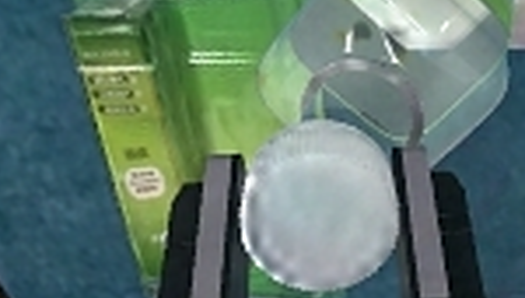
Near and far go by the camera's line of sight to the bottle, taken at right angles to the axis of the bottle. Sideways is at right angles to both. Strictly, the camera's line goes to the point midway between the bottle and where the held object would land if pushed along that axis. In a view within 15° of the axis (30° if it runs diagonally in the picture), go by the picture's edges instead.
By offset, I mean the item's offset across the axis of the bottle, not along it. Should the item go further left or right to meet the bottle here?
right

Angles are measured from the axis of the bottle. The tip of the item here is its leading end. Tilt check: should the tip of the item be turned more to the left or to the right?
right

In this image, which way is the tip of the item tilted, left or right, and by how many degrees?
Left, 11 degrees

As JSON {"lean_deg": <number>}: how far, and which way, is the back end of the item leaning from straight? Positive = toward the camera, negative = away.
{"lean_deg": 11}
